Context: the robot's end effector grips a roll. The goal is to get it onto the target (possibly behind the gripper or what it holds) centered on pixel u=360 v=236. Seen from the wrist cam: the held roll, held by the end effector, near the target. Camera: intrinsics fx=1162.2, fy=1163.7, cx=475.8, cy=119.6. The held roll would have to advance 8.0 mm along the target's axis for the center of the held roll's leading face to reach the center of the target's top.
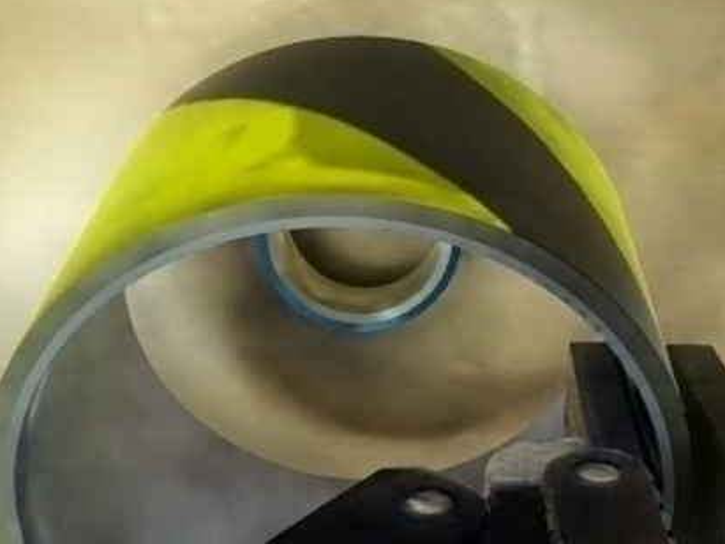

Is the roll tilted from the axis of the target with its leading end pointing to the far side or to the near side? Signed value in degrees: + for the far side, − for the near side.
-10

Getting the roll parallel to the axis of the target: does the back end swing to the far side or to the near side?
Near side

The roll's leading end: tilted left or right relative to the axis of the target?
Left

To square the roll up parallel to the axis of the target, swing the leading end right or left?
Right

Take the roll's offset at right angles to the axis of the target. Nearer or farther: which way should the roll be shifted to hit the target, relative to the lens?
Nearer

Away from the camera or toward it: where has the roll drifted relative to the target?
Away from it

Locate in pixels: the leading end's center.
(366,286)

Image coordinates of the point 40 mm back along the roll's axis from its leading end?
(350,445)

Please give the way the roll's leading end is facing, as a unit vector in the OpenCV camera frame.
[-0.03, -0.39, 0.92]

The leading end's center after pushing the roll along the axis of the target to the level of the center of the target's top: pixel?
(369,269)

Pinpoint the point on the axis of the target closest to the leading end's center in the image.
(356,251)
